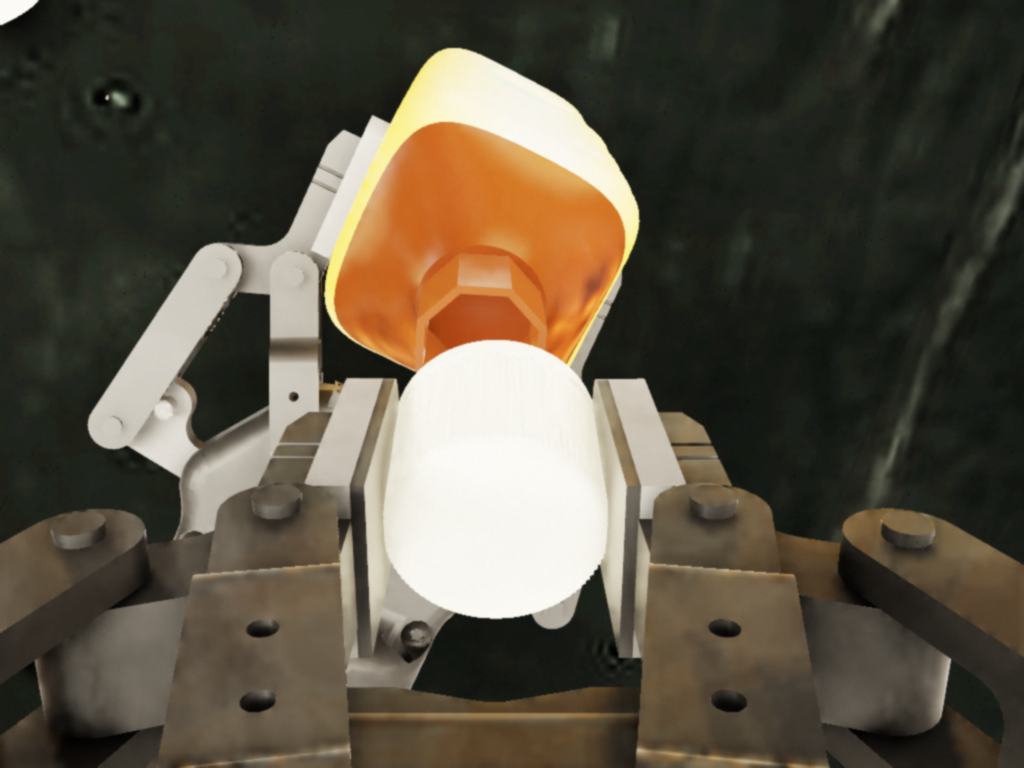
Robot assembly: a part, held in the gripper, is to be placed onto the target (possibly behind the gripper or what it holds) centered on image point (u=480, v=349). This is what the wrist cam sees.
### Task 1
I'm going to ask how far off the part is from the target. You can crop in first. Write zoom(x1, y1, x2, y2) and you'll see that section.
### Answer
zoom(270, 180, 740, 650)
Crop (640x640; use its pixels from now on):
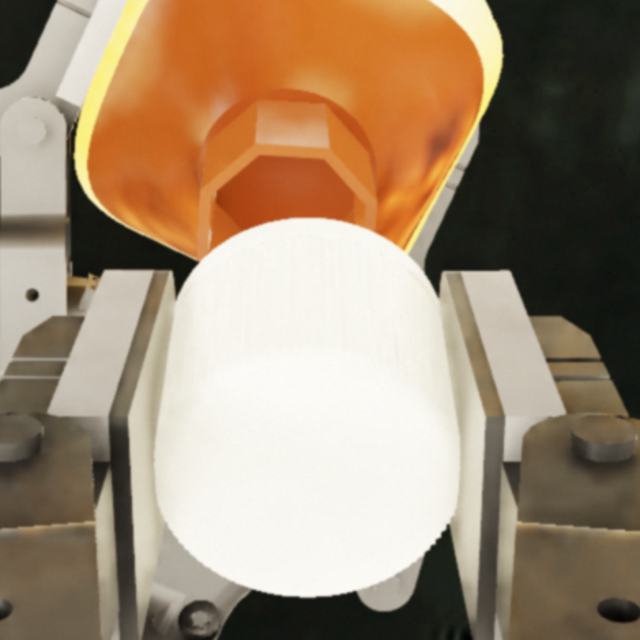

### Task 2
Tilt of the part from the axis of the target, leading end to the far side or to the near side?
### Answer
near side

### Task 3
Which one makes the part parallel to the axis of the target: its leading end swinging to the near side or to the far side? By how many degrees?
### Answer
9° to the far side

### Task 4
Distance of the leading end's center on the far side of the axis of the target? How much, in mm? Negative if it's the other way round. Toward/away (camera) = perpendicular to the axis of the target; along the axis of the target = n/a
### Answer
2.3

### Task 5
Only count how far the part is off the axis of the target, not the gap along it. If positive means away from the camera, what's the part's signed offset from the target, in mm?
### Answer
+2.3 mm

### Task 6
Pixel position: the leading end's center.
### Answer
[307, 337]

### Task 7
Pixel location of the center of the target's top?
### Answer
[286, 231]

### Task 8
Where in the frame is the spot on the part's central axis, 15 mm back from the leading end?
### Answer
[308, 419]

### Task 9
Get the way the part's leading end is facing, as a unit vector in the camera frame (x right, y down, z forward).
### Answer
[-0.02, -0.50, 0.87]

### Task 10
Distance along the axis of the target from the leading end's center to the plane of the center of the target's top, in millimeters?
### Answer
28.3 mm

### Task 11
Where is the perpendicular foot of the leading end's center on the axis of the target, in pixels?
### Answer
[285, 318]

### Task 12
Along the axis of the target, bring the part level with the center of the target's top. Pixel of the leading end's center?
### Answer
[305, 248]
